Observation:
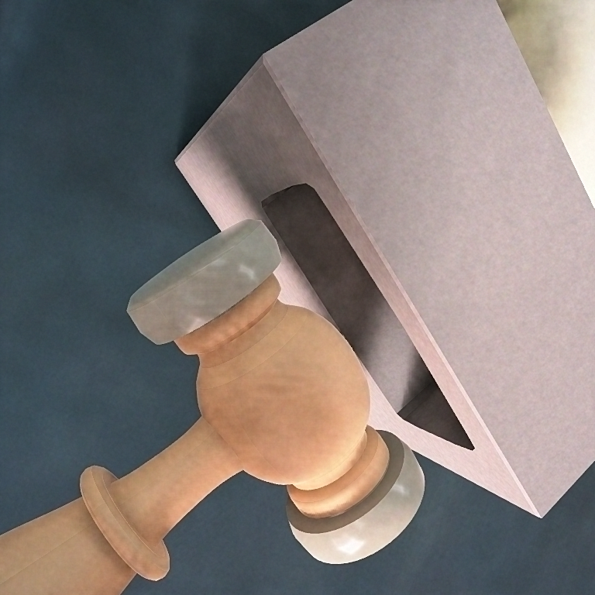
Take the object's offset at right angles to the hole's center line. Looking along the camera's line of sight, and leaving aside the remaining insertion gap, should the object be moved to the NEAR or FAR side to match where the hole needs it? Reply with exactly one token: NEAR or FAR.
FAR

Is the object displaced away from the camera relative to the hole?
No
